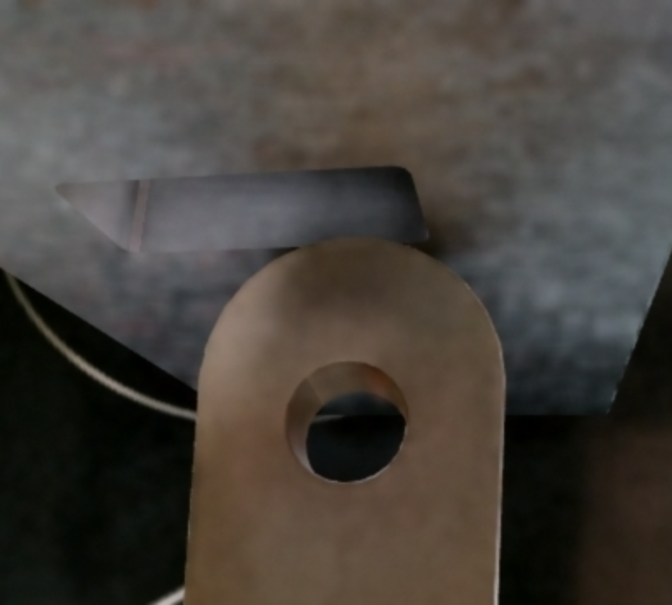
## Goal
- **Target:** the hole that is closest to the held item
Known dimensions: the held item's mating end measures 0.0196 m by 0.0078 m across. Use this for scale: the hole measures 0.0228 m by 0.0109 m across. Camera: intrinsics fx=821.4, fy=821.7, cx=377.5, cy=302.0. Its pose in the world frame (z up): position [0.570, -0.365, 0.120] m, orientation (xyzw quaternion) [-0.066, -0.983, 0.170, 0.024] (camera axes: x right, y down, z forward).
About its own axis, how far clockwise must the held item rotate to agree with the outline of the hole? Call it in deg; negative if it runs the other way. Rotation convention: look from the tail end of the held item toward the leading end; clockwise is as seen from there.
-5

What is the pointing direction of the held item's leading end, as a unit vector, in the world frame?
[-0.18, -0.98, -0.02]

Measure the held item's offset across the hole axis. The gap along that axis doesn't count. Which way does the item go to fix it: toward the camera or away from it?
Toward the camera, 4.1 mm.

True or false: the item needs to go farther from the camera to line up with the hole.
False

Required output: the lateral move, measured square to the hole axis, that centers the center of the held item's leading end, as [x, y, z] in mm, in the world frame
[7.4, -1.3, 4.7]

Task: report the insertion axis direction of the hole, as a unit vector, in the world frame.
[-0.18, -0.98, 0.00]

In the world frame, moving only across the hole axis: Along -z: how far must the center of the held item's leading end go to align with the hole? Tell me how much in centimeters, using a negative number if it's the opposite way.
-0.47

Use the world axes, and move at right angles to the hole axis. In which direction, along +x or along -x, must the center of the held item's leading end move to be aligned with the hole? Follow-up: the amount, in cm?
+x, 0.74 cm
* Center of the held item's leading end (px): (361, 256)
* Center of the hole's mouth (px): (249, 214)
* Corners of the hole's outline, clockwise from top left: (47, 184), (408, 164), (430, 242), (127, 253)
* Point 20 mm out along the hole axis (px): (218, 527)
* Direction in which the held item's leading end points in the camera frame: [0.04, -0.93, 0.35]

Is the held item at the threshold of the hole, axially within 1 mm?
Yes
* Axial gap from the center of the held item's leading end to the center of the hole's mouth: 0.06 cm
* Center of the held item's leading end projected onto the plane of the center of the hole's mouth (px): (362, 248)
